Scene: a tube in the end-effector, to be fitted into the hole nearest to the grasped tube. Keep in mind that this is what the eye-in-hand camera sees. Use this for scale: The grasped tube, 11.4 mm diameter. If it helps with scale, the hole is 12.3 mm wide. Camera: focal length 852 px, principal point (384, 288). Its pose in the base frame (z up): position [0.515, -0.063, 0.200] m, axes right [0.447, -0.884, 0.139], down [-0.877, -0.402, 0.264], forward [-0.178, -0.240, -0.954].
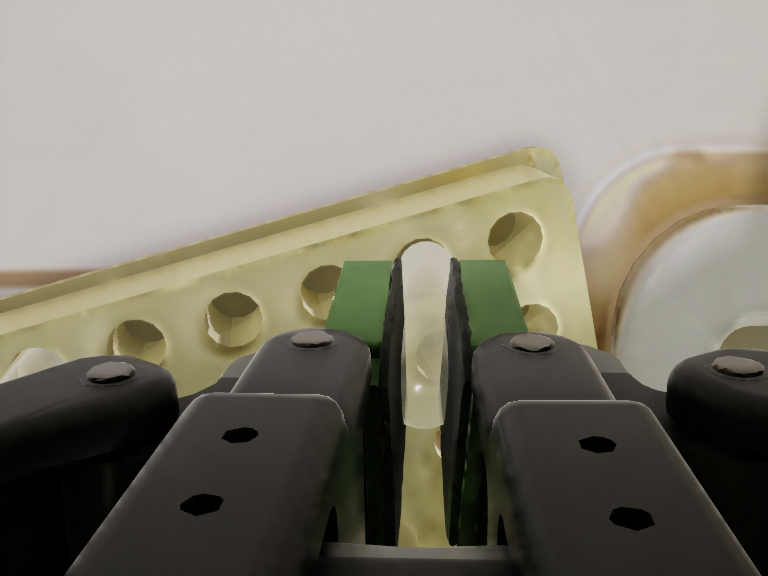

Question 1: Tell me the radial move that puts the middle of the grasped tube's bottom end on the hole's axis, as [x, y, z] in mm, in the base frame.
[-0.6, -0.3, 0.0]

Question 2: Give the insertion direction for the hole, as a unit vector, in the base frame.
[0.00, 0.00, -1.00]

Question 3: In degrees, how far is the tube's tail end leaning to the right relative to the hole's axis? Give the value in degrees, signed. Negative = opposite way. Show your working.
Leading end at (426, 266)
50 mm back along its center line: (424, 346)
If it were straight, that would be at (485, 344)
The difference has a component of 59.6 px to the left
At about 6.3 px/mm, that's 59.6 / 6.3 = 9.5 mm
Its tail end leans asin(9.5 / 50) = 11° that way, so its leading end points to the right
Answer: -11

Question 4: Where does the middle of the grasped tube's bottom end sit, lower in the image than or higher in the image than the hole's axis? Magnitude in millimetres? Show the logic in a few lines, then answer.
Leading end at (426, 266), hole at (422, 265)
Gap along the axis ≈ 3.6 mm
Pushed straight in, it lands at (422, 262)
Its miss has a component of 3.0 px toward the top of the picture
Scale that way ≈ 4.5 px/mm
Offset = 3.0 / 4.5 = 0.7 mm
Answer: higher, 0.7 mm

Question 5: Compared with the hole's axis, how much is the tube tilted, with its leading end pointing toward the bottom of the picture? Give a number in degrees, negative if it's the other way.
0

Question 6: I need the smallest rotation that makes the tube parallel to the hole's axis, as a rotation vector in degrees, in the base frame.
[10, 5, 0]

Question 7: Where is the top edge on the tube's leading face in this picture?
(426, 240)

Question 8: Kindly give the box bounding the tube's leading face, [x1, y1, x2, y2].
[399, 240, 452, 292]

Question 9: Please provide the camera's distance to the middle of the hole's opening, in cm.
18.4 cm

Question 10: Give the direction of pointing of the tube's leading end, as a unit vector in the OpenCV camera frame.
[0.05, -0.27, 0.96]

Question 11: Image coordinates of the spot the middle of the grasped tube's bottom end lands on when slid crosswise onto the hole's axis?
(425, 269)
